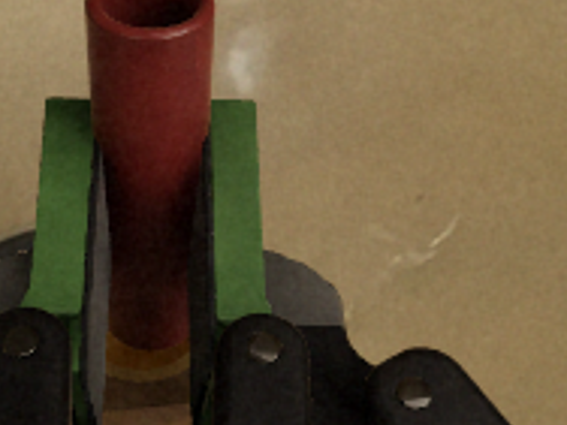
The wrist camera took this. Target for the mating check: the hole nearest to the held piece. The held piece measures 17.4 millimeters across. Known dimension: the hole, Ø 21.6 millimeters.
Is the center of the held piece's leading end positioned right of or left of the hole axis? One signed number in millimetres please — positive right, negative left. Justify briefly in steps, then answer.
Leading end at (151, 314), hole at (142, 320)
Gap along the axis ≈ 2.0 mm
Pushed straight in, it lands at (151, 321)
Its miss has a component of 8.8 px right
Scale that way ≈ 5.48 px/mm
Offset = 8.8 / 5.48 = 1.6 mm
=> 1.6

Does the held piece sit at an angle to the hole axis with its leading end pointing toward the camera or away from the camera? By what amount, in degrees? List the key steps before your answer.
If it were straight, the held piece would be seen about 37° from end-on
It's seen about 40° from end-on
Its rear end leans 40 - 37 = 3° away from the camera, so its leading end points toward the camera
=> 3° toward

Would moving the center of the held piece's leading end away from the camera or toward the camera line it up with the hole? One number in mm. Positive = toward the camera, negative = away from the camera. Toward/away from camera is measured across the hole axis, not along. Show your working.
Leading end at (151, 314), hole at (142, 320)
Gap along the axis ≈ 2.0 mm
Pushed straight in, it lands at (151, 321)
Its miss has a component of 1.0 px toward the camera
Scale that way ≈ 4.41 px/mm
Offset = 1.0 / 4.41 = 0.2 mm
=> -0.2
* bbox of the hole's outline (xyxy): [82, 274, 201, 370]
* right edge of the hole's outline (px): (201, 320)
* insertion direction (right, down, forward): [-0.07, 0.67, 0.74]
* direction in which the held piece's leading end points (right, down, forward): [-0.06, 0.71, 0.70]
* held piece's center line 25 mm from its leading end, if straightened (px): (152, 222)
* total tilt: 3°
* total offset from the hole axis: 1.6 mm
